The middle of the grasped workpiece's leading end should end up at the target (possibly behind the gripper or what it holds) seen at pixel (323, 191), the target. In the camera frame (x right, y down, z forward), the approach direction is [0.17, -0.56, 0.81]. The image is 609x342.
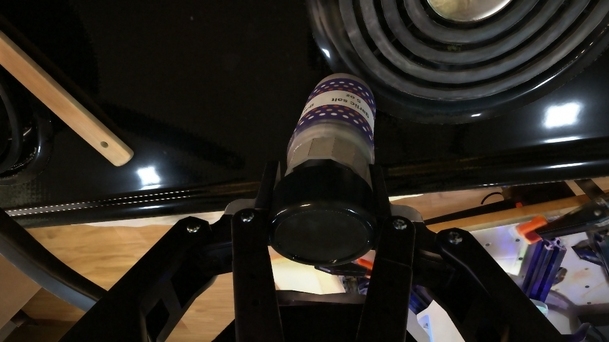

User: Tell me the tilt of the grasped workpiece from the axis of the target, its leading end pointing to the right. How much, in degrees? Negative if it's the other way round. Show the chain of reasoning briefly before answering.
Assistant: Leading end at (323,199)
20 mm back along its center line: (321,237)
If it were straight, that would be at (316,231)
The difference has a component of 6.1 px to the right
At about 2.5 px/mm, that's 6.1 / 2.5 = 2.4 mm
Its back end leans asin(2.4 / 20) = 7° that way, so its leading end points to the left
Answer: -7

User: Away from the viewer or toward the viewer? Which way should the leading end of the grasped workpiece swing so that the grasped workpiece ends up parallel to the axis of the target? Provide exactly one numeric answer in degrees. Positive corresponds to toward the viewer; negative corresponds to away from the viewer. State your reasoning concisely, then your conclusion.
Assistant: Leading end at (323,199)
20 mm back along its center line: (321,237)
If it were straight, that would be at (316,231)
The difference has a component of 5.6 px away from the viewer
At about 1.77 px/mm, that's 5.6 / 1.77 = 3.2 mm
Its back end leans asin(3.2 / 20) = 9° that way, so its leading end points toward the viewer
Answer: -9
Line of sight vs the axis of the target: 38°
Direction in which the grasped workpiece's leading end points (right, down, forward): [0.07, -0.70, 0.71]
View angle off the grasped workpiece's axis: 49°
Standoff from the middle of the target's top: 5.2 mm
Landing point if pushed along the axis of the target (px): (324,192)
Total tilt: 12°
